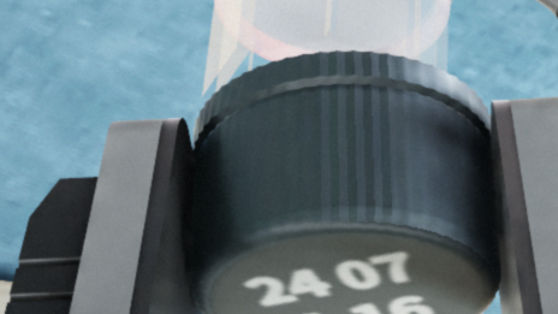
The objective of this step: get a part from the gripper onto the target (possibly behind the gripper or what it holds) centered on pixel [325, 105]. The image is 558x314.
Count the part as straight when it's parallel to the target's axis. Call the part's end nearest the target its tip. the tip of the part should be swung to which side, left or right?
right

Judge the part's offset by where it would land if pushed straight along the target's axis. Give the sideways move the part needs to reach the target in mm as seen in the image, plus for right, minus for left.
-2.2 mm
